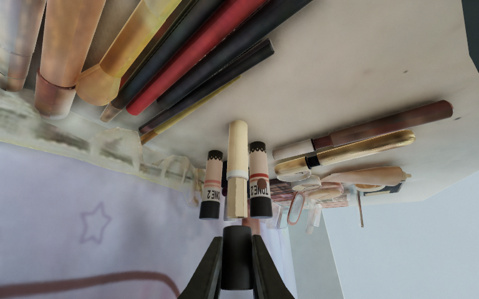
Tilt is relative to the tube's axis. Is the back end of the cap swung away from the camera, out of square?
No
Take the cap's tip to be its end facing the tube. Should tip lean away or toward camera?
toward
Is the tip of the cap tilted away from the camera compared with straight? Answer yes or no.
yes
